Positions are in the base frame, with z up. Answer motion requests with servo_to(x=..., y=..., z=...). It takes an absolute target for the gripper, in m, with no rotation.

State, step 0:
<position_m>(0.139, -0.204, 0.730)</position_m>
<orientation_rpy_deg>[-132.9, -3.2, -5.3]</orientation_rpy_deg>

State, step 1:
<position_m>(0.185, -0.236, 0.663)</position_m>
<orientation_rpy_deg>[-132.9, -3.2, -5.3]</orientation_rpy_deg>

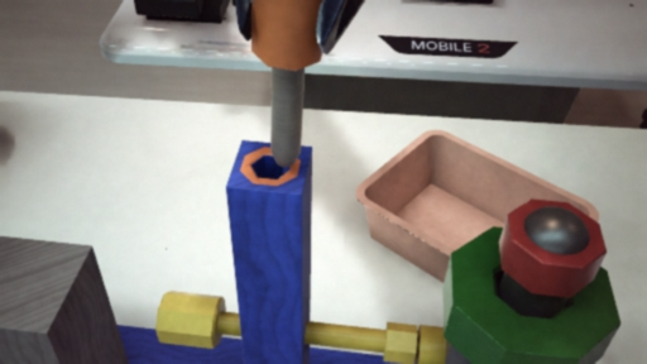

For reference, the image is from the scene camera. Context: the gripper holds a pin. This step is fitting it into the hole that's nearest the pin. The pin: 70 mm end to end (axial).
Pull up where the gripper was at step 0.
(0.139, -0.204, 0.730)
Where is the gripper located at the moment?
(0.185, -0.236, 0.663)
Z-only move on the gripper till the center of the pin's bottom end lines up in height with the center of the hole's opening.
servo_to(x=0.185, y=-0.236, z=0.657)
